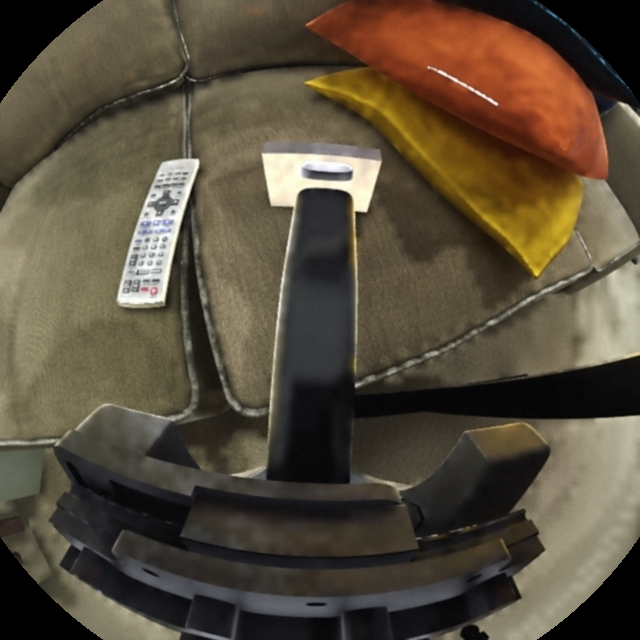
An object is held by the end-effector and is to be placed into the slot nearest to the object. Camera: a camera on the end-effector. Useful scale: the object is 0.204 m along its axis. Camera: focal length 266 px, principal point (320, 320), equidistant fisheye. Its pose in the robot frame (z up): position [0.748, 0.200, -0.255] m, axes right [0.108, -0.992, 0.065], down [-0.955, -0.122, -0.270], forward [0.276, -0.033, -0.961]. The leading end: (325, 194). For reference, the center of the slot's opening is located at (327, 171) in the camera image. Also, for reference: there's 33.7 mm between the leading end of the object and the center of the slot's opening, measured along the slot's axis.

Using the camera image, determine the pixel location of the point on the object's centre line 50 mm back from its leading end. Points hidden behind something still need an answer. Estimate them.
(321, 251)
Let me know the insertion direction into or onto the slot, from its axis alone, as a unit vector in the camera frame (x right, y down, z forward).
[0.06, -0.96, 0.27]
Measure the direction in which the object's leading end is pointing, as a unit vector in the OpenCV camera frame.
[0.06, -0.97, 0.25]
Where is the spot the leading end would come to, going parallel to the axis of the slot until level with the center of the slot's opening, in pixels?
(327, 165)
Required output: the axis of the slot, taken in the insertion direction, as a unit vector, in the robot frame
[1.00, 0.05, 0.00]
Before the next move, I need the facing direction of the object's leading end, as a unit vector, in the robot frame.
[1.00, 0.05, 0.03]
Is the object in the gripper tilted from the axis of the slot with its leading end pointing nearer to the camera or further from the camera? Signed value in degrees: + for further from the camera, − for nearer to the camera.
-1
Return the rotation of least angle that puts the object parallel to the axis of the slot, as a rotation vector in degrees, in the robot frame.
[0, 1, 0]
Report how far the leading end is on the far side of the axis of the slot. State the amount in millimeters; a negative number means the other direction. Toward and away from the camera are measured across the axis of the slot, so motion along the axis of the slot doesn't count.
-7.4
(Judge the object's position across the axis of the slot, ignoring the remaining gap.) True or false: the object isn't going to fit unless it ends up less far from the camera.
False
